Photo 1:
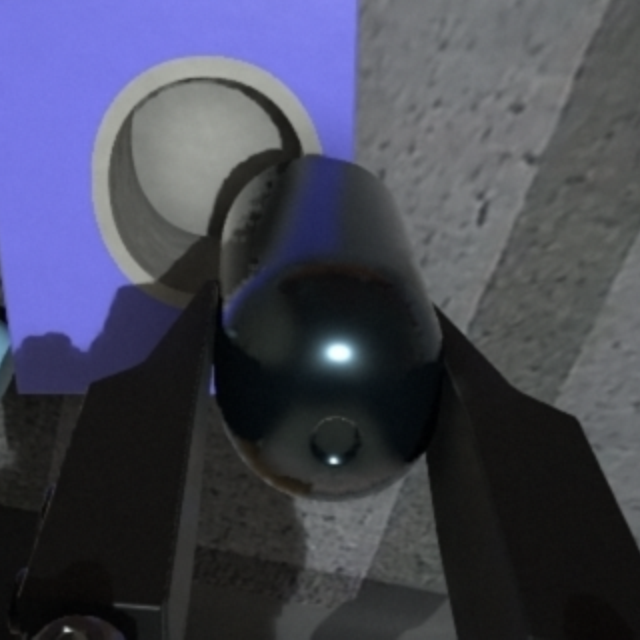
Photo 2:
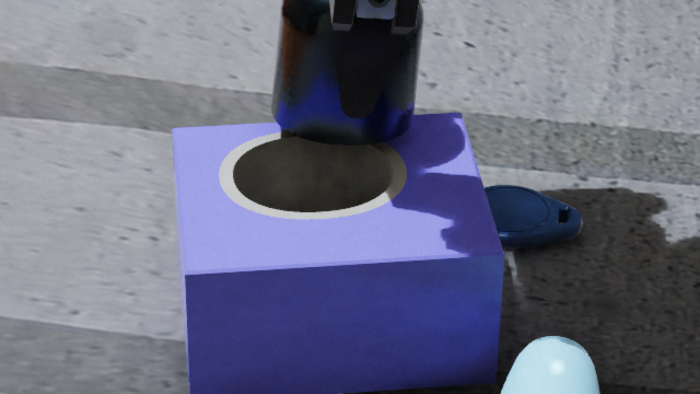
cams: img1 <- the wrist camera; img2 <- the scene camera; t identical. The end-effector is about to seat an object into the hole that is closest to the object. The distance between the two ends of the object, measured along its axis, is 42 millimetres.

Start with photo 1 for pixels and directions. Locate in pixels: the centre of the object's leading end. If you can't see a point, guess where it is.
(313, 257)
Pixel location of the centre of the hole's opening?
(207, 192)
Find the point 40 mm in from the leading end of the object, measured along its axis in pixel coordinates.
(334, 431)
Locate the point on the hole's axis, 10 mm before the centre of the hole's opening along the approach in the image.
(204, 215)
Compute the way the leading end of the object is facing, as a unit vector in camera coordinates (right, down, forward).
[0.05, -0.41, 0.91]
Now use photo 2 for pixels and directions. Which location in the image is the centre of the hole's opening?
(313, 172)
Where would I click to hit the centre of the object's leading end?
(342, 112)
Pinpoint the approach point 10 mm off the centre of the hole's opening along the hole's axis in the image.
(313, 139)
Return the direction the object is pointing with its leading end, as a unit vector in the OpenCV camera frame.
[-0.09, 0.82, 0.56]
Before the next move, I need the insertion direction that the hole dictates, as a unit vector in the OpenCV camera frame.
[-0.01, 0.82, 0.57]
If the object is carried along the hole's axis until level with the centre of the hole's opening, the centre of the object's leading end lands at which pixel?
(342, 132)
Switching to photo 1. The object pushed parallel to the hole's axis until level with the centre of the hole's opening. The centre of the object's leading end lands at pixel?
(311, 241)
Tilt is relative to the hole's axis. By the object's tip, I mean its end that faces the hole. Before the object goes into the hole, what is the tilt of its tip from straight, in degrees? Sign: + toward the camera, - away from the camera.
+5°
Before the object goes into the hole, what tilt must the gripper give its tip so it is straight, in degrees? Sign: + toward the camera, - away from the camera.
-5°
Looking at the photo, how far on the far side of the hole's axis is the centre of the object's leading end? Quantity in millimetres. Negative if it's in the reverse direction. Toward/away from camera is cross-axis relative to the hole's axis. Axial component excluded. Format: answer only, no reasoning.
9.4
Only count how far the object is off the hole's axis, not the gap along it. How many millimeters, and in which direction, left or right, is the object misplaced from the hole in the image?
18.0 mm, right
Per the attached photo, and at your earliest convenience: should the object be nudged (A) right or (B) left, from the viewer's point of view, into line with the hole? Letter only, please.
B
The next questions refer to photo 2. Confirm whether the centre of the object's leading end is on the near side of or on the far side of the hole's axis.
far side
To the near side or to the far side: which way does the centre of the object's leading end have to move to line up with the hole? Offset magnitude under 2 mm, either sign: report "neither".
near side
